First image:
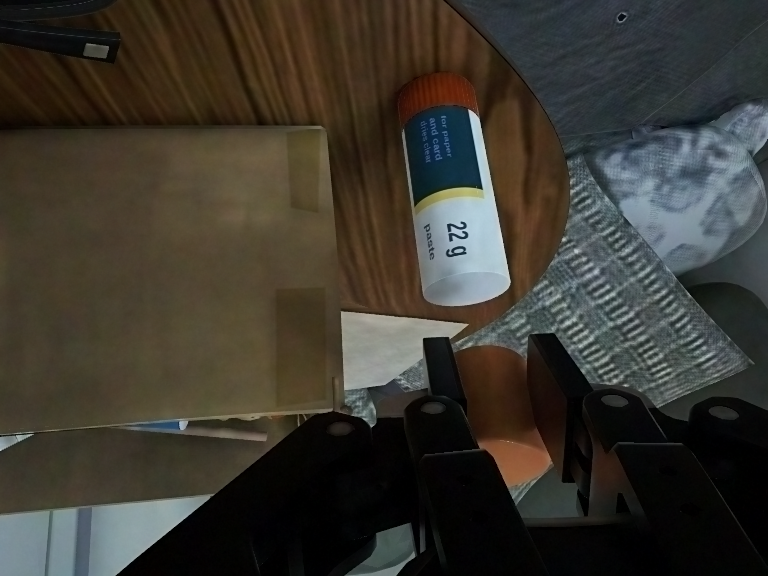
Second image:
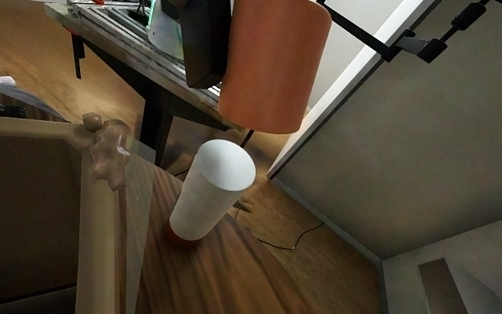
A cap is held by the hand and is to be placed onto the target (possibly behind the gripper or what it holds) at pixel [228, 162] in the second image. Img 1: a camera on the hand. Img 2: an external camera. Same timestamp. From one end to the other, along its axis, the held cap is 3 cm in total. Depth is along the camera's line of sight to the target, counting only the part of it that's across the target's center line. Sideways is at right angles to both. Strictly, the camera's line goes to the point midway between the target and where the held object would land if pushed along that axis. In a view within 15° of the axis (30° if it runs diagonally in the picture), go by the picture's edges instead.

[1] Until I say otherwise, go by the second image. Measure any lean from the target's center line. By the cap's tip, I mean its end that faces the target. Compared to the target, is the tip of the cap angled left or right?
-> Right.
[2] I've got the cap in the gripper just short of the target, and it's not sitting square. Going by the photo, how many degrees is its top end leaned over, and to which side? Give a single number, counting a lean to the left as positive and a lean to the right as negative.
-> 19°
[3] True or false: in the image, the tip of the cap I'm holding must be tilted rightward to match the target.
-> False
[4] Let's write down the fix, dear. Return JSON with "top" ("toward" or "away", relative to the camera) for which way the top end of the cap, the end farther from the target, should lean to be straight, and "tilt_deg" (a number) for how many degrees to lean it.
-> {"top": "toward", "tilt_deg": 13}
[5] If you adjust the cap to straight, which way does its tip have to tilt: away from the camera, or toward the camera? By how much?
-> Away from the camera, 13 degrees
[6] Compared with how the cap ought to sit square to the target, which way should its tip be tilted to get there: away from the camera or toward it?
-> Away from the camera
